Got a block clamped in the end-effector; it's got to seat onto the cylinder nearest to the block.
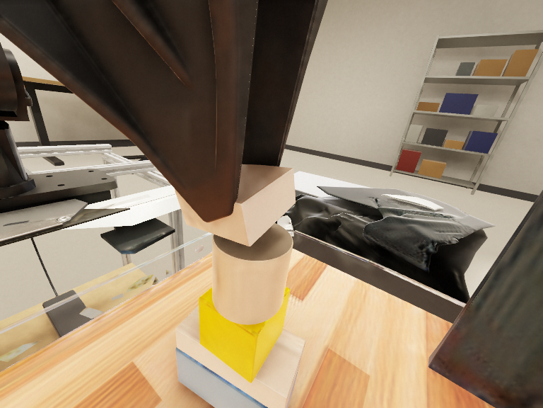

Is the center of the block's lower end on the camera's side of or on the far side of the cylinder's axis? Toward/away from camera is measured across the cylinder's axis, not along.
far side
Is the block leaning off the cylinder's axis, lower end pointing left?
no
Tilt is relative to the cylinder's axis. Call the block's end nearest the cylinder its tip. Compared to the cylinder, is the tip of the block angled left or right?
Right.
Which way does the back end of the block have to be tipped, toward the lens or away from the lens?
Away from the lens
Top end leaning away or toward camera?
toward
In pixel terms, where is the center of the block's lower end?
(243, 213)
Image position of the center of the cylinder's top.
(253, 235)
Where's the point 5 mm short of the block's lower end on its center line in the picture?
(241, 201)
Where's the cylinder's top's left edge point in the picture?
(212, 232)
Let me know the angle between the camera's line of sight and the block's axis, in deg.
61 deg
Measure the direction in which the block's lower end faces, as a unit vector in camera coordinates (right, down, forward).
[0.11, 0.88, 0.46]
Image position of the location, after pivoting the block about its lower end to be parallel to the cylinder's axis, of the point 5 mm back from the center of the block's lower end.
(244, 201)
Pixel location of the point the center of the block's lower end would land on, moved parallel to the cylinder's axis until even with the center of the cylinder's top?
(242, 232)
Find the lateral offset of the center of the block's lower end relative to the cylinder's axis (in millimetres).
4.9 mm
